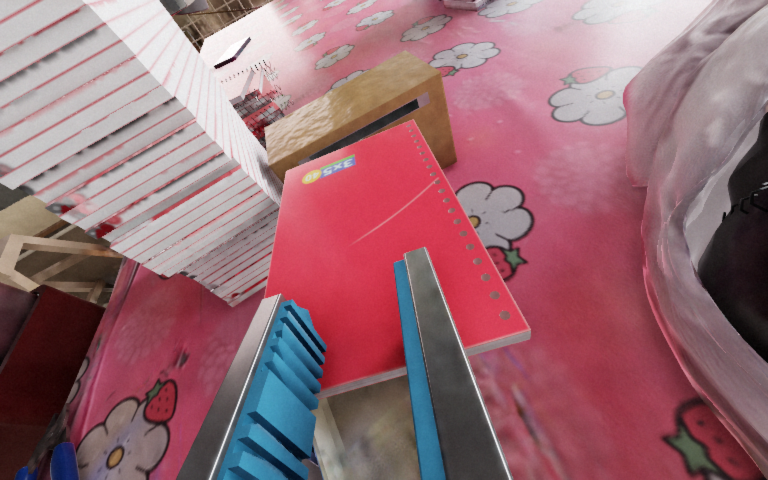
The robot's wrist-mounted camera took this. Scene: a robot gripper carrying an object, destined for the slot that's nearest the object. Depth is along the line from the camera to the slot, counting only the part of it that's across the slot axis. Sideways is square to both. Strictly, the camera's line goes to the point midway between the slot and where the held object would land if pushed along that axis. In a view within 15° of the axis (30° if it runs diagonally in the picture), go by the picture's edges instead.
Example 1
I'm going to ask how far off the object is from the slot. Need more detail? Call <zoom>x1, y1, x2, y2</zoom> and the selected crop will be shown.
<zoom>180, 70, 580, 470</zoom>
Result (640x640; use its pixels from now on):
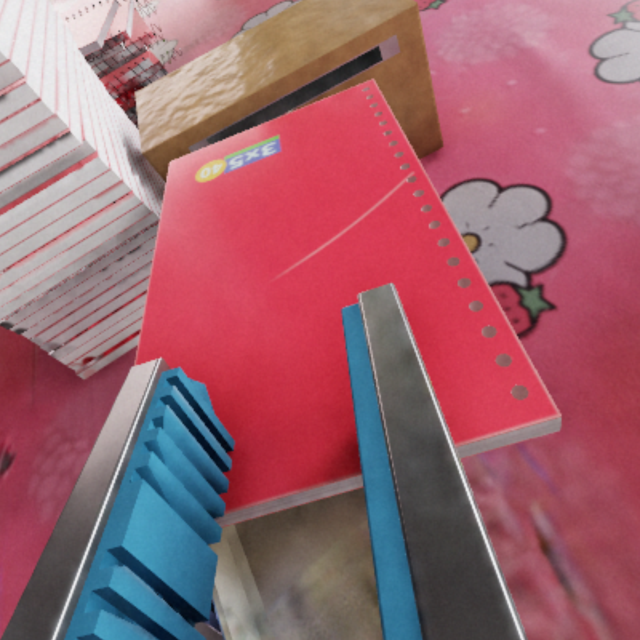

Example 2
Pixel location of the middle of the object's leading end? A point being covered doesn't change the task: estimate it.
[271, 128]

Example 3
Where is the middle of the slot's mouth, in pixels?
[294, 99]

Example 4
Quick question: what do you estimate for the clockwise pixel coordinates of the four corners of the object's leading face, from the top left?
[169, 161], [373, 78], [377, 93], [178, 173]

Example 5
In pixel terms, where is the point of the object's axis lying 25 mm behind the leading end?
[276, 164]

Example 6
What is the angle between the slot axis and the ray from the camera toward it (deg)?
28

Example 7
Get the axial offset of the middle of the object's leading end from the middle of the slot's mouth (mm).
26.7

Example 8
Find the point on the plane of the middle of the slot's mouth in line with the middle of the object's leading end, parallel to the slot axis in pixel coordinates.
[255, 97]

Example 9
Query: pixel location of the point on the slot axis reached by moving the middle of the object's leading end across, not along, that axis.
[314, 129]

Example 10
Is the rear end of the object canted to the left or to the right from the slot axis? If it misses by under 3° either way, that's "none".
left

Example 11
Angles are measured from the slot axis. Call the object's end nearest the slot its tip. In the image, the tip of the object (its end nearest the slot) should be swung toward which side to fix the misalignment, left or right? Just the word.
left

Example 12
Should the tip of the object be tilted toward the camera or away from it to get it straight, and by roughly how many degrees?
Toward the camera, 5°

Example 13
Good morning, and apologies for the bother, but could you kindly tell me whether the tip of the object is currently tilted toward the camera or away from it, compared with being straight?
Away

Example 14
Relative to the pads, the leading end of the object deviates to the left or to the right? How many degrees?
1° left

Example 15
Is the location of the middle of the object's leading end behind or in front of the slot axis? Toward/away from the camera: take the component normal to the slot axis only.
in front

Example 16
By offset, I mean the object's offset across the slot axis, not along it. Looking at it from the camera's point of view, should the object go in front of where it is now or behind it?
behind

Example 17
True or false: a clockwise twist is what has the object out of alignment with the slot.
True

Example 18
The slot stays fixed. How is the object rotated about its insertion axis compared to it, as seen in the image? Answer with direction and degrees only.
clockwise 2 degrees
